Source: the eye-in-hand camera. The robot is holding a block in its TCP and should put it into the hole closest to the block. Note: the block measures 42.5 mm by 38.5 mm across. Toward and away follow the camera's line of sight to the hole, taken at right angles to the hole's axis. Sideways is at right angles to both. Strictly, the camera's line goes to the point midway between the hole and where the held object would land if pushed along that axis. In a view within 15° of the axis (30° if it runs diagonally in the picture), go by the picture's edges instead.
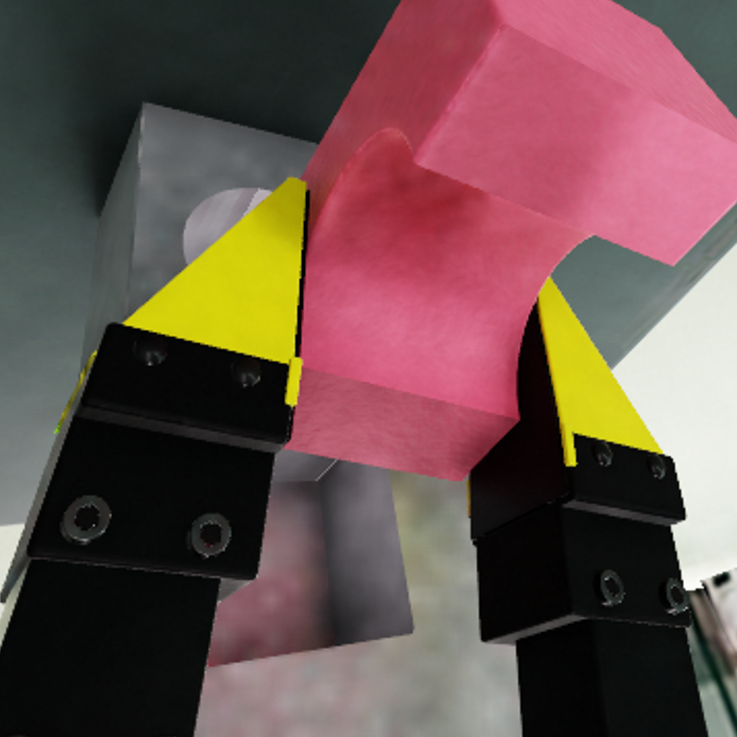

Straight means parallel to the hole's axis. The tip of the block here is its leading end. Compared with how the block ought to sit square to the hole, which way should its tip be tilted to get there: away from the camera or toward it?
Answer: Away from the camera
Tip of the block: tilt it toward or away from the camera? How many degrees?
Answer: Away, 6°
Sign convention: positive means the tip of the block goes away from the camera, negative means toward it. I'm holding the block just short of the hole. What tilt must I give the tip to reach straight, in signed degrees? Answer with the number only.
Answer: 6
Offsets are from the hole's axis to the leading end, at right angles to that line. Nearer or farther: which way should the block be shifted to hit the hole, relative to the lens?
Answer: Nearer
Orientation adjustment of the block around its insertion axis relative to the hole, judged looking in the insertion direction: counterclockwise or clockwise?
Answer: counterclockwise
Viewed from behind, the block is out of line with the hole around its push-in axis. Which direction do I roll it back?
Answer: Counterclockwise
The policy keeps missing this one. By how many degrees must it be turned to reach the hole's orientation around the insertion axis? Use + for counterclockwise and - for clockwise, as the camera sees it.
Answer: 10°
